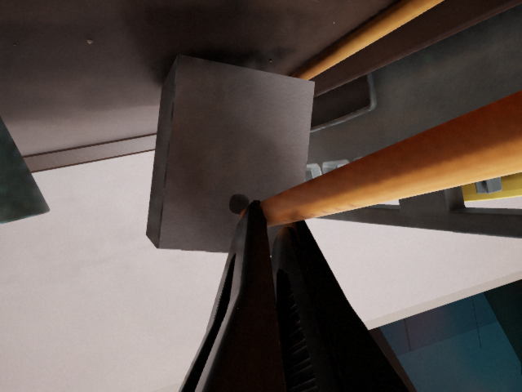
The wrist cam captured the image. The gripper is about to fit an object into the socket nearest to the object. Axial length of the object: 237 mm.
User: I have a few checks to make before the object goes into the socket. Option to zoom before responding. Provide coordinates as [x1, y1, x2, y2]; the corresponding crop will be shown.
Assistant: [170, 160, 280, 270]
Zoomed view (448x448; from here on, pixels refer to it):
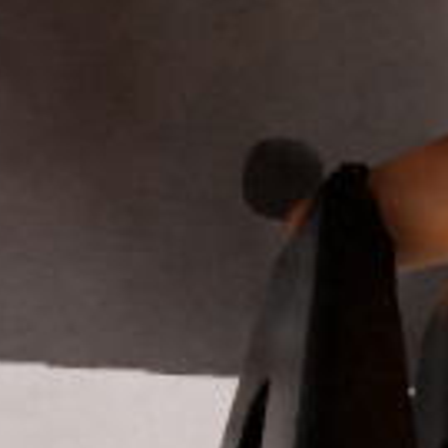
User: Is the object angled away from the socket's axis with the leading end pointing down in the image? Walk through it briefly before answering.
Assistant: Leading end at (323, 241)
20 mm back along its center line: (395, 218)
If it were straight, that would be at (406, 258)
The difference has a component of 39.5 px up in the image
At about 14.31 px/mm, that's 39.5 / 14.31 = 2.8 mm
Its tail end leans asin(2.8 / 20) = 8° that way, so its leading end points down in the image
Final answer: yes
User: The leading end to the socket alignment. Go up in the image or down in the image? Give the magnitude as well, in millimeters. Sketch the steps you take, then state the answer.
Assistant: Leading end at (323, 241), socket at (283, 179)
Gap along the axis ≈ 32.3 mm
Pushed straight in, it lands at (226, 222)
Its miss has a component of 42.5 px down in the image
Scale that way ≈ 10.28 px/mm
Offset = 42.5 / 10.28 = 4.1 mm
Final answer: up, 4.1 mm
